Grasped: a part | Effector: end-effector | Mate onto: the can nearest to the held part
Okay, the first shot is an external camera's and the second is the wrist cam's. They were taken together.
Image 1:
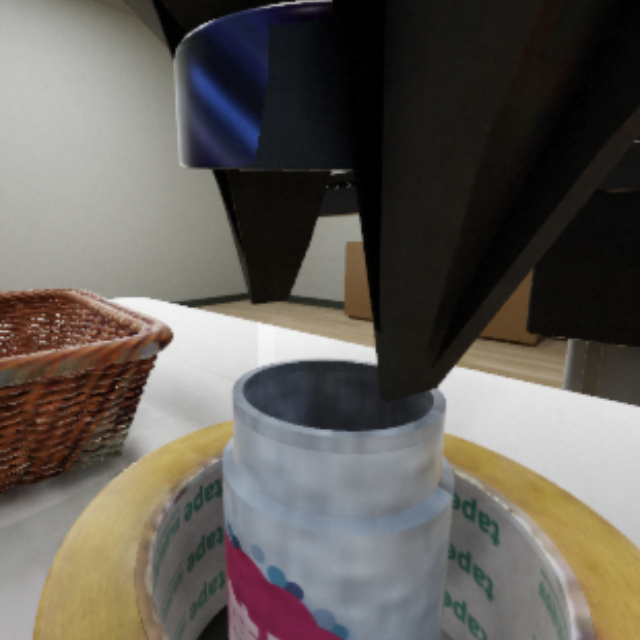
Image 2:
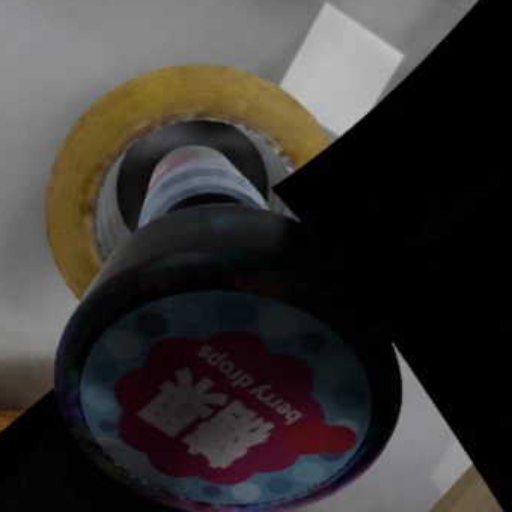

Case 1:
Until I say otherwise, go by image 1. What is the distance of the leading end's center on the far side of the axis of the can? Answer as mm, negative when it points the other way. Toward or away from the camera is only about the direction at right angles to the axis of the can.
-0.8
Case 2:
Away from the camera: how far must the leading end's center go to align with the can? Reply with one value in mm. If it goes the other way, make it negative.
+0.8
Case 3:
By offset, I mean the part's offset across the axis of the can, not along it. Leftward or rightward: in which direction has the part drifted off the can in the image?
Leftward
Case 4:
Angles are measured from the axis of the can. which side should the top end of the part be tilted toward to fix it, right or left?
left
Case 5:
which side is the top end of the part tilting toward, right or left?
right
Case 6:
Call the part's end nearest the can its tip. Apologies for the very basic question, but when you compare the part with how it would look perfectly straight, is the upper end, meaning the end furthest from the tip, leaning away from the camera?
No
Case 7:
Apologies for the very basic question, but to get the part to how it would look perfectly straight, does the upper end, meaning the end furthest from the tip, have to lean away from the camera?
Yes
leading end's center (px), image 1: (322, 168)
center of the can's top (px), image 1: (333, 387)
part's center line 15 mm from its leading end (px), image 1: (327, 70)
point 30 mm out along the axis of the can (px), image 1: (337, 231)
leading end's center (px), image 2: (225, 329)
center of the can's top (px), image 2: (210, 252)
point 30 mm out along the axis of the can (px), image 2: (224, 309)
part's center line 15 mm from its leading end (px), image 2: (222, 399)
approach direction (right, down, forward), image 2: [-0.10, -0.30, 0.95]
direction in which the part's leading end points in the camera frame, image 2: [0.07, -0.37, 0.93]
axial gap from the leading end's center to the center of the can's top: 40.8 mm
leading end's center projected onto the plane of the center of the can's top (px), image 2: (205, 243)
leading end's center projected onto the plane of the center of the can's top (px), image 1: (318, 388)
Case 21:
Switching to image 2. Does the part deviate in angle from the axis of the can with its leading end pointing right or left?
right
